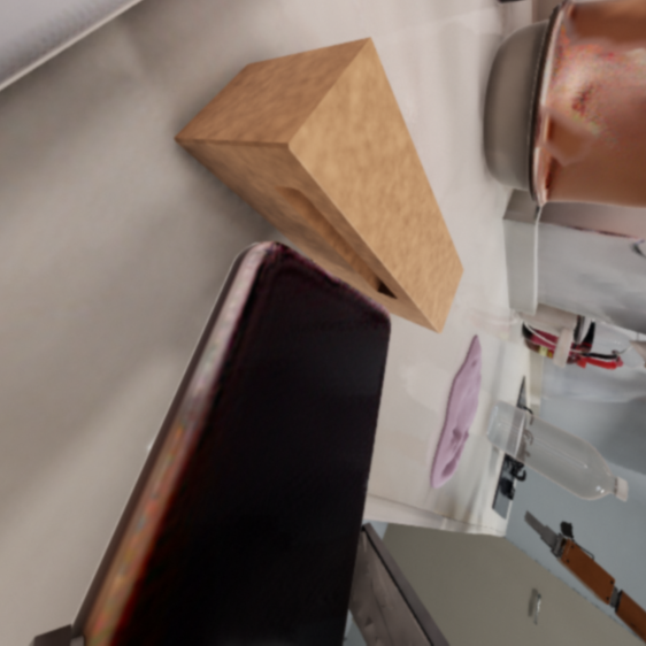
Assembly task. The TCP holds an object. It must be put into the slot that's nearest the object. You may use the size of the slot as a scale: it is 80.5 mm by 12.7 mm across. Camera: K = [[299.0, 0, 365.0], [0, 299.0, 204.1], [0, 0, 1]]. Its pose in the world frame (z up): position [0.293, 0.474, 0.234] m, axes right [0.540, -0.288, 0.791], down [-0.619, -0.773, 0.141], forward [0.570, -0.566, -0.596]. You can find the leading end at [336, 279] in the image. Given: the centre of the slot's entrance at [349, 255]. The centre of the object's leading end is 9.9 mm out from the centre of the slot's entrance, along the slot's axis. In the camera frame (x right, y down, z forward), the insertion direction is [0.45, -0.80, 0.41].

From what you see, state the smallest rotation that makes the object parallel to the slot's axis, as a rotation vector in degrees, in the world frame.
[4, -14, -4]
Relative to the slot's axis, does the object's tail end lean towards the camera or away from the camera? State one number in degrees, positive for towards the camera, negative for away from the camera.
6
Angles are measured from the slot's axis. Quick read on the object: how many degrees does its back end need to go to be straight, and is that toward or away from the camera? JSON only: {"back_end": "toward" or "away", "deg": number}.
{"back_end": "away", "deg": 6}
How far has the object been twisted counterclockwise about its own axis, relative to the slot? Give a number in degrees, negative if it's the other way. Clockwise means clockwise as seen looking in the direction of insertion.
6
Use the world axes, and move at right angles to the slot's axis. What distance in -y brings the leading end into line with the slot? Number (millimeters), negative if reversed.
0
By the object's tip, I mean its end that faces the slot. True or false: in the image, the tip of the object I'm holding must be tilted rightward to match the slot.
True
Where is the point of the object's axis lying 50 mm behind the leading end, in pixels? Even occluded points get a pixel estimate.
[291, 456]
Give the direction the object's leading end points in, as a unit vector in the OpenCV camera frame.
[0.20, -0.85, 0.49]
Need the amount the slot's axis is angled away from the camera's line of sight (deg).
76 degrees
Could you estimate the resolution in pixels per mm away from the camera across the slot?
0.7
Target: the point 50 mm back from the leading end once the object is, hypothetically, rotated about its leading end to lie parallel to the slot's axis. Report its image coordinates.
[252, 434]
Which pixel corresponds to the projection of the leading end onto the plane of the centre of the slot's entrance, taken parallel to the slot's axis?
[349, 255]
